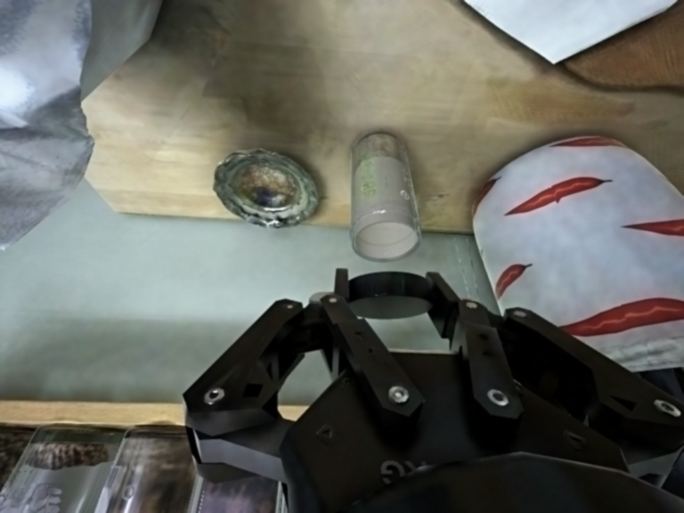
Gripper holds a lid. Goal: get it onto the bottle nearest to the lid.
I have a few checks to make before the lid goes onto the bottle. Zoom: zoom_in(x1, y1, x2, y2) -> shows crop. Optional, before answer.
zoom_in(310, 210, 470, 370)
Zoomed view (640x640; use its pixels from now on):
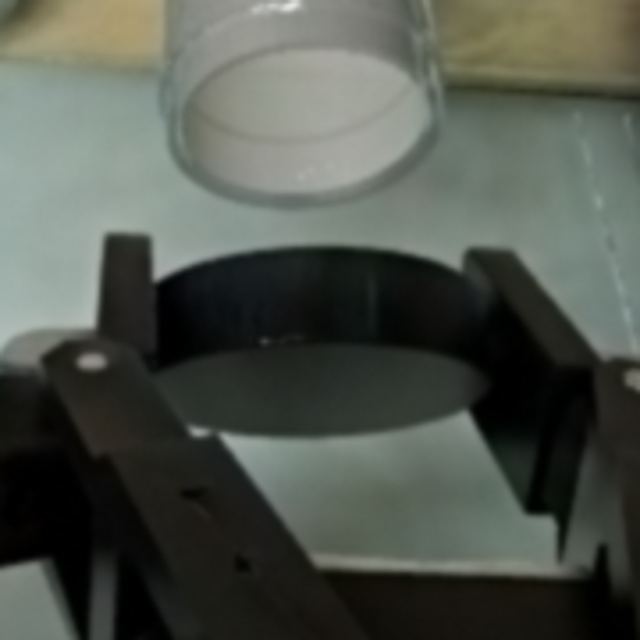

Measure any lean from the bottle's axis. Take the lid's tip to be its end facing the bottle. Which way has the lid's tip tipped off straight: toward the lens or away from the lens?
Toward the lens, by 8°.
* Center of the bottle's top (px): (302, 133)
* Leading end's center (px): (305, 312)
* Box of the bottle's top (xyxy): [164, 40, 444, 210]
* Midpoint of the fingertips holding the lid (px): (297, 292)
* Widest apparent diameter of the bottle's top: 281 px
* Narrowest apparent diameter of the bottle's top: 168 px
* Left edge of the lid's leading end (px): (136, 320)
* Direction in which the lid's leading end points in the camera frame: [0.02, -0.90, 0.44]
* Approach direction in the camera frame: [0.02, -0.82, 0.57]
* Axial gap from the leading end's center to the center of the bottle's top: 34 mm
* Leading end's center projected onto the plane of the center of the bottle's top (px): (290, 130)
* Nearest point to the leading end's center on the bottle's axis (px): (318, 315)
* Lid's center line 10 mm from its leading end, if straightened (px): (310, 375)
